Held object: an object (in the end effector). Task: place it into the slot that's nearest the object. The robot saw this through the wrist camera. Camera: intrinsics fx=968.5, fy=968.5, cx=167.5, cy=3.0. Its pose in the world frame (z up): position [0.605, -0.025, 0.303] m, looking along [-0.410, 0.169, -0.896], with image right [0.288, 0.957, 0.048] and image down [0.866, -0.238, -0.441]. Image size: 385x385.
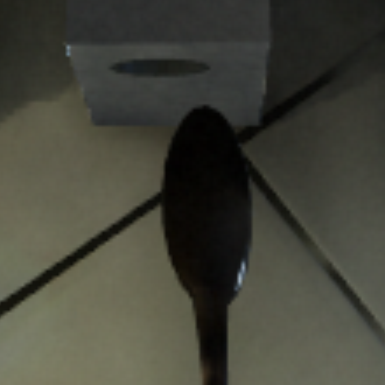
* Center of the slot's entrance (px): (159, 67)
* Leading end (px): (204, 105)
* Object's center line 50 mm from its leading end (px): (208, 275)
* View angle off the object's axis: 52°
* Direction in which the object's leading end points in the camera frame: [0.00, -0.71, 0.70]
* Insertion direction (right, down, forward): [0.01, -0.90, 0.44]
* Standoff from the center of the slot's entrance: 12.7 mm
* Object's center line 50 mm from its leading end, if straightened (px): (205, 297)
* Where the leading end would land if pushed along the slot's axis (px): (203, 62)

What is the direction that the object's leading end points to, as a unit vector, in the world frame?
[-0.90, 0.29, -0.31]

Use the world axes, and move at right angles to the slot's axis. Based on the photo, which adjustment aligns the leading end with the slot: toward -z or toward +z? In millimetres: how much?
Hard to tell from this view: probably between 10.0 mm -z and 1.0 mm +z. A closer look or another angle would help.

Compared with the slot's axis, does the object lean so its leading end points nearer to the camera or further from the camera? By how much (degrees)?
Further, 18°

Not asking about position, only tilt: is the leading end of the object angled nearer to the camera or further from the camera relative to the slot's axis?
Further

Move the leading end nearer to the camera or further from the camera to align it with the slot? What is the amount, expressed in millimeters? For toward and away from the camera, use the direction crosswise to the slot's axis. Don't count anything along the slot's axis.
Hard to tell from this view: probably between 3.0 mm nearer and 8.0 mm further. A closer look or another angle would help.

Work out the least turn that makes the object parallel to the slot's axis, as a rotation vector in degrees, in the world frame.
[5, 17, 1]

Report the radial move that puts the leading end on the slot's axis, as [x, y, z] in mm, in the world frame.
[-3.6, -11.4, -5.0]

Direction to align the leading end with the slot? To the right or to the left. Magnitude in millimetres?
Left, 12.3 mm
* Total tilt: 18°
